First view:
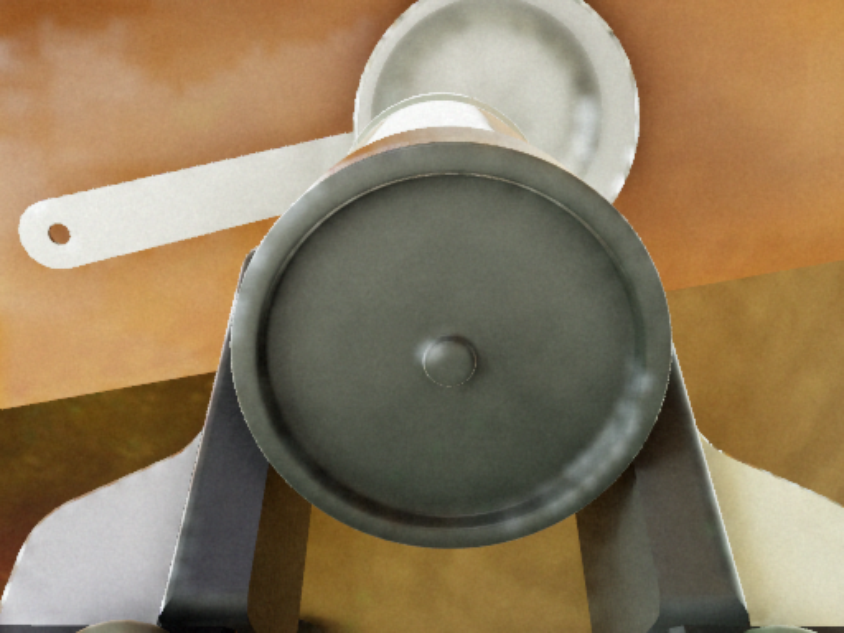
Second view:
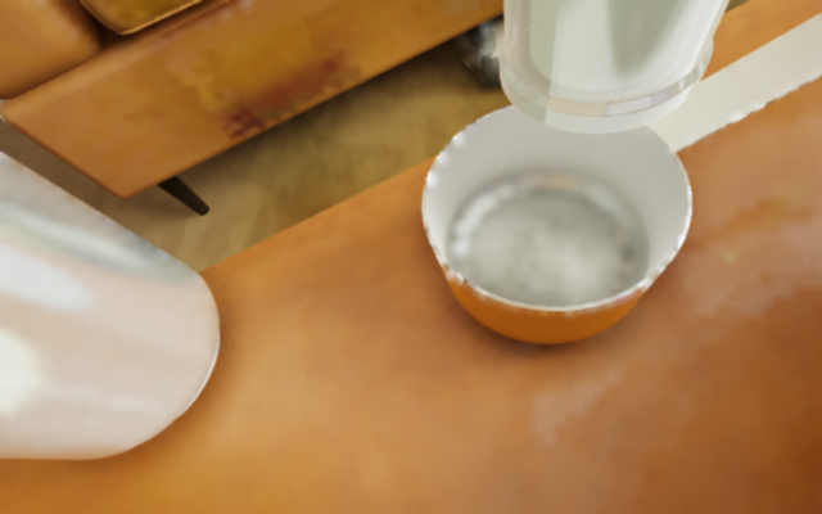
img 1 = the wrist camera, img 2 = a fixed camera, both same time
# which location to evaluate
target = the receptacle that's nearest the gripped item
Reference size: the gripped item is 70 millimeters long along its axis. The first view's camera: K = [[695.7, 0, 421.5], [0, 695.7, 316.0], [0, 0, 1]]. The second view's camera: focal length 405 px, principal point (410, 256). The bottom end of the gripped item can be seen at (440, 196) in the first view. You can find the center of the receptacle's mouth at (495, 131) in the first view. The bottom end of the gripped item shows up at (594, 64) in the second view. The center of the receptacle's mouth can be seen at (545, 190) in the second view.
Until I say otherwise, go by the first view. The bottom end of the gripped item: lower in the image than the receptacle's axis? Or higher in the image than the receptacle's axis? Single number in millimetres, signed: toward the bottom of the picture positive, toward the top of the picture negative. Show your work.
Leading end at (440, 196), receptacle at (495, 131)
Gap along the axis ≈ 20.9 mm
Pushed straight in, it lands at (438, 178)
Its miss has a component of 46.6 px toward the bottom of the picture
Scale that way ≈ 5.3 px/mm
Offset = 46.6 / 5.3 = 8.8 mm
Final answer: +8.8
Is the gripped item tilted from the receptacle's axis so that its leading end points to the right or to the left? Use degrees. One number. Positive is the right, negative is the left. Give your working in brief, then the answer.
Leading end at (440, 196)
50 mm back along its center line: (445, 286)
If it were straight, that would be at (450, 284)
The difference has a component of 5.3 px to the left
At about 10.15 px/mm, that's 5.3 / 10.15 = 0.5 mm
Its tail end leans asin(0.5 / 50) = 1° that way, so its leading end points to the right
Final answer: +1
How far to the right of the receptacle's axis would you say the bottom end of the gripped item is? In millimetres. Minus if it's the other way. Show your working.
Leading end at (440, 196), receptacle at (495, 131)
Gap along the axis ≈ 20.9 mm
Pushed straight in, it lands at (438, 178)
Its miss has a component of 56.2 px to the left
Scale that way ≈ 5.2 px/mm
Offset = 56.2 / 5.2 = 10.8 mm
Final answer: -10.8
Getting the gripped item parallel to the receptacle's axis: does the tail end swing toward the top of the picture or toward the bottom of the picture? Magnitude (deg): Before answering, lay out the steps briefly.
Leading end at (440, 196)
50 mm back along its center line: (445, 286)
If it were straight, that would be at (450, 284)
The difference has a component of 1.6 px toward the bottom of the picture
At about 9.71 px/mm, that's 1.6 / 9.71 = 0.2 mm
Its tail end leans asin(0.2 / 50) = 0° that way
Final answer: 0 deg
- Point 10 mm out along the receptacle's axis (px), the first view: (501, 136)
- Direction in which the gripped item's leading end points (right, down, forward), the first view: [0.02, -0.34, 0.94]
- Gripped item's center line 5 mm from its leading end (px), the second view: (600, 38)
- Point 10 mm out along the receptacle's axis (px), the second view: (549, 159)
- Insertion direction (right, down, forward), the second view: [0.23, 0.45, 0.86]
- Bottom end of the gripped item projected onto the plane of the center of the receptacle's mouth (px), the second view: (579, 145)
